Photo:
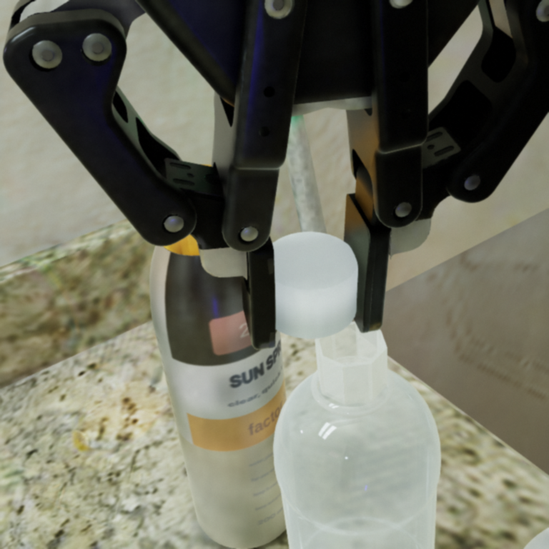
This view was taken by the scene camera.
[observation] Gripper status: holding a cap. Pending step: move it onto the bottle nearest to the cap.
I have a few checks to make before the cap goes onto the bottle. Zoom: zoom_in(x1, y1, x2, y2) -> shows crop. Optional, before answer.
zoom_in(220, 150, 500, 430)
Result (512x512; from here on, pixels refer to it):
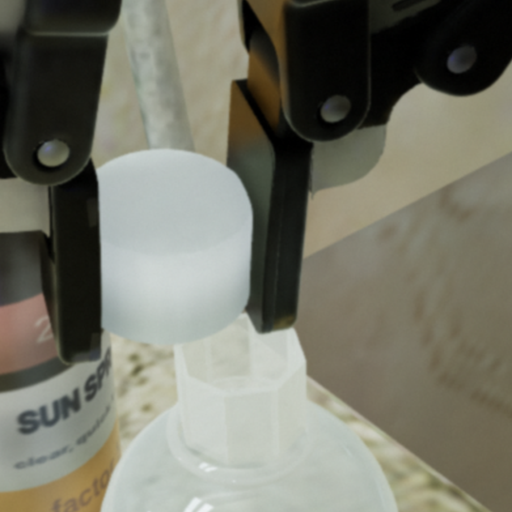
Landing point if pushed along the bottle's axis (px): [170, 372]
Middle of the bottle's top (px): [238, 353]
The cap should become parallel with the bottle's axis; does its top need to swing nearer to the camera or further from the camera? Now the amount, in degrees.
Further, 4°
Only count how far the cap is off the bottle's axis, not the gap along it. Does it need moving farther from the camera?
Yes.
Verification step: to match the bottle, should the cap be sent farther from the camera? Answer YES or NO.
YES
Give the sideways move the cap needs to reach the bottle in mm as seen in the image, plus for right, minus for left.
+12 mm
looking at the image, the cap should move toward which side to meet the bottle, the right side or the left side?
the right side
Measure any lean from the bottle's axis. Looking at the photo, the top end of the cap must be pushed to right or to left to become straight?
left
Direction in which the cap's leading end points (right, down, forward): [0.02, 0.79, 0.62]
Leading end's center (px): [162, 286]
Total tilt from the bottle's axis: 6°
